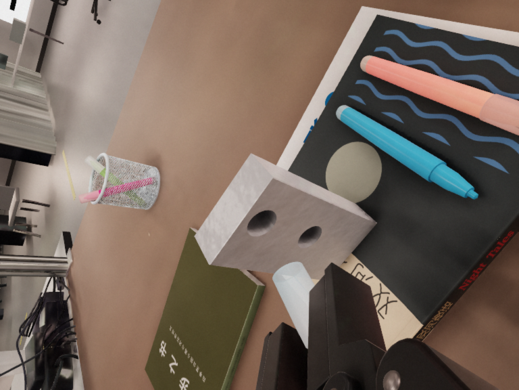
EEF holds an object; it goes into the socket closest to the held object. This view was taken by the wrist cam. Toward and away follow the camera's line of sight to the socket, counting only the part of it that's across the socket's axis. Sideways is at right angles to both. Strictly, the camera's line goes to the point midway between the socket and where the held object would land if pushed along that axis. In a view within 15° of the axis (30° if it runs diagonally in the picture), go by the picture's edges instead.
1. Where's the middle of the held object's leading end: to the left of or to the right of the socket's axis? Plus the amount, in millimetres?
left, 4 mm

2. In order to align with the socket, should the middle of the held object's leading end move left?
no

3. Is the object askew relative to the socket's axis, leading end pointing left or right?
right

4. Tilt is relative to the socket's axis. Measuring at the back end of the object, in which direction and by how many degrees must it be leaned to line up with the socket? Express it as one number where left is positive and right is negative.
-7°
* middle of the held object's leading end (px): (287, 272)
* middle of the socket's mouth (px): (262, 223)
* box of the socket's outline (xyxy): [247, 210, 276, 236]
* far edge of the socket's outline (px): (267, 231)
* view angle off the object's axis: 65 degrees
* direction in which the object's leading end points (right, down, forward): [-0.39, -0.68, 0.63]
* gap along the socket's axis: 32 mm
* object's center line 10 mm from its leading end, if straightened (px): (299, 289)
